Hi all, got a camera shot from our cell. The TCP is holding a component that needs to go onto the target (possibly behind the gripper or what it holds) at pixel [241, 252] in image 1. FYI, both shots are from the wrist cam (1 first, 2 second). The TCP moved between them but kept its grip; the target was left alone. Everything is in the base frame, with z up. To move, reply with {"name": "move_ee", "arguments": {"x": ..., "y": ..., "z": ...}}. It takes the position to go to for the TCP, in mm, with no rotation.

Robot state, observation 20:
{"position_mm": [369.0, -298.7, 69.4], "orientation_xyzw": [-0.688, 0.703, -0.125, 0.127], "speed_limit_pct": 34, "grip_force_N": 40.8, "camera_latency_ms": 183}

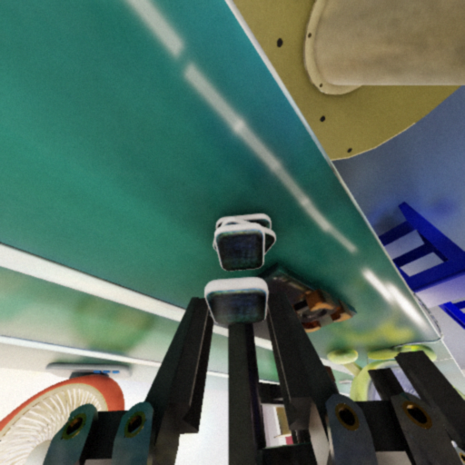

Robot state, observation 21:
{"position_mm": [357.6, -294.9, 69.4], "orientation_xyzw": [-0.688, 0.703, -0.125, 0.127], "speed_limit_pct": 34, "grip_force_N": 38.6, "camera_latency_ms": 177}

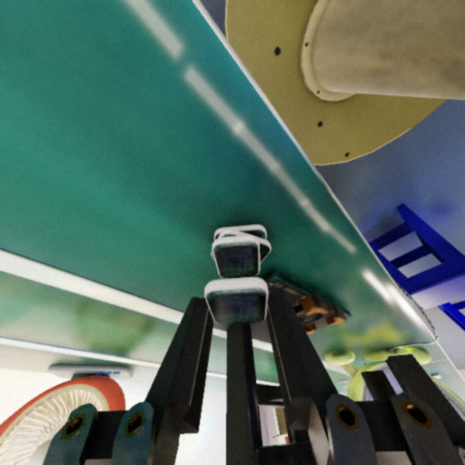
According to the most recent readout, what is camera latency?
177 ms

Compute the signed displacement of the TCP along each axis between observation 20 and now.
[-11.4, 3.8, 0.0]
